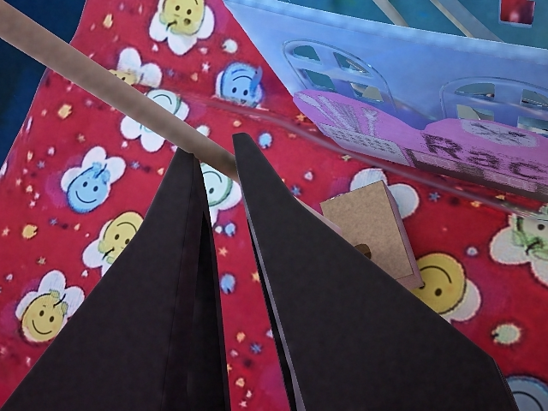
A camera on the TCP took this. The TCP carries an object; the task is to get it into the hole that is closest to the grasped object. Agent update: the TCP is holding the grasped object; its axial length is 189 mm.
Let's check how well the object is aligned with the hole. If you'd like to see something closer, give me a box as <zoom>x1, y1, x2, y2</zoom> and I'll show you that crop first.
<zoom>300, 210, 400, 310</zoom>
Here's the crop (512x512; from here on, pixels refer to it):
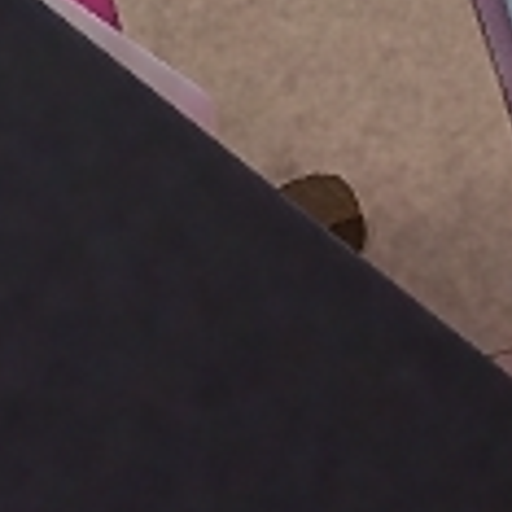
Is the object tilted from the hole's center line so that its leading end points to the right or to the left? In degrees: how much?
Hard to tell from this view: probably between 8.0° left and 46.0° right. A closer look or another angle would help.
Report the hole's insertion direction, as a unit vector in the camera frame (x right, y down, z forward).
[0.37, 0.28, 0.88]
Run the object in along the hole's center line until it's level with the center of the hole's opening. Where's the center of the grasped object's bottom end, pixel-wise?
(269, 194)
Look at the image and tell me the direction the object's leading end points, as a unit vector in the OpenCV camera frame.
[0.35, 0.21, 0.91]
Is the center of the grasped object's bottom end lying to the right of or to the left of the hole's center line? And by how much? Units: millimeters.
3.3 mm left
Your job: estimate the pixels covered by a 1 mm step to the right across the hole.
12.6
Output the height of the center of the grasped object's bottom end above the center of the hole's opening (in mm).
24.0
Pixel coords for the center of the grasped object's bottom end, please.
(185, 121)
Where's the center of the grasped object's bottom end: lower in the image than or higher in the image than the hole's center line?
higher
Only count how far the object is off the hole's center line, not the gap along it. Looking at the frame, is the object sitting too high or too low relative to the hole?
Too high
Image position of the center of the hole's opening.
(312, 226)
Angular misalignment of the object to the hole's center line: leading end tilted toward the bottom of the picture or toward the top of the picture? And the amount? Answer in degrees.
Hard to tell from this view: somewhere between 36.0° up and 18.0° down. A closer look or another angle would help.
